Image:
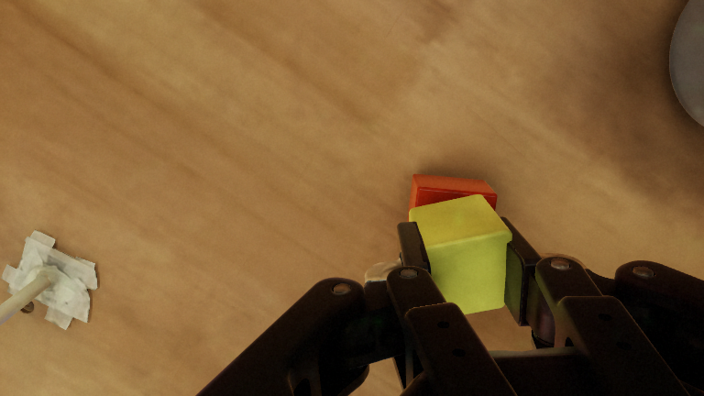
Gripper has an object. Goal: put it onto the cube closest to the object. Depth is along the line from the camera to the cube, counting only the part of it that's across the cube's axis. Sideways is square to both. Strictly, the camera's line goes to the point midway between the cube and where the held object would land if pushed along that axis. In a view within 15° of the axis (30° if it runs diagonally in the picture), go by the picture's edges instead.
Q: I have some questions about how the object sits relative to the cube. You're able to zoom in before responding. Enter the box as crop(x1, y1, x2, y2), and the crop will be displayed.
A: crop(350, 140, 520, 310)
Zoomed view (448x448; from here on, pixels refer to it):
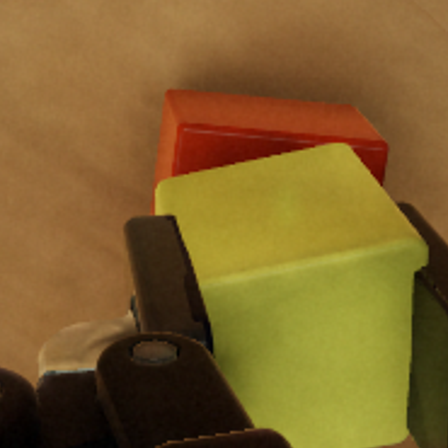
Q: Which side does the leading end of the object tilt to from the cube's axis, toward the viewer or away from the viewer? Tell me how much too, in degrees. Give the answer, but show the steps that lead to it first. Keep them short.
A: Leading end at [250, 247]
30 mm back along its center line: [296, 349]
If it were straight, that would be at [283, 324]
The difference has a component of 29.4 px away from the viewer
At about 7.48 px/mm, that's 29.4 / 7.48 = 3.9 mm
Its back end leans asin(3.9 / 30) = 7° that way, so its leading end points toward the viewer
Answer: 7 degrees toward
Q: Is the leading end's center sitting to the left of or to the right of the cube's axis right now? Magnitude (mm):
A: 3.6 mm left
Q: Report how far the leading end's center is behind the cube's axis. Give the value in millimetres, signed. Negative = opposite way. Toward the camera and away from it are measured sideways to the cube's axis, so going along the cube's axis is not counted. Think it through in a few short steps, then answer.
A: Leading end at [250, 247], cube at [270, 233]
Gap along the axis ≈ 9.6 mm
Pushed straight on, it lands at [241, 227]
Its miss has a component of 17.2 px toward the viewer
Scale that way ≈ 6.09 px/mm
Offset = 17.2 / 6.09 = 2.8 mm
Answer: -2.8
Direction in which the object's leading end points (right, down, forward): [0.00, -0.35, 0.94]
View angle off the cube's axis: 20 degrees
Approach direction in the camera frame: [0.06, -0.24, 0.97]
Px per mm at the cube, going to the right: 6.5
